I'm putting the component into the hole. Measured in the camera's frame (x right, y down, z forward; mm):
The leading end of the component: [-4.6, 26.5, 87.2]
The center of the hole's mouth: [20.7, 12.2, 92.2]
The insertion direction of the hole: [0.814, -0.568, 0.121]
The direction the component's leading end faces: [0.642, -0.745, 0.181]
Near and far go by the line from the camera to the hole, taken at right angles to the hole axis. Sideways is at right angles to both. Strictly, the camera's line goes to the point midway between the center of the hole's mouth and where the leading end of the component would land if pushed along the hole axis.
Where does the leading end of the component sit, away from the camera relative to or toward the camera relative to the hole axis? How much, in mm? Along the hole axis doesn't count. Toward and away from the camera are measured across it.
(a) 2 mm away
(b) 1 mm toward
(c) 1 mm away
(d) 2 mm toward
d
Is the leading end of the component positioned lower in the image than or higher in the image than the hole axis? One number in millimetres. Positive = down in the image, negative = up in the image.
-2
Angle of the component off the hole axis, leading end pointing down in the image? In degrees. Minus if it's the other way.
-14.5
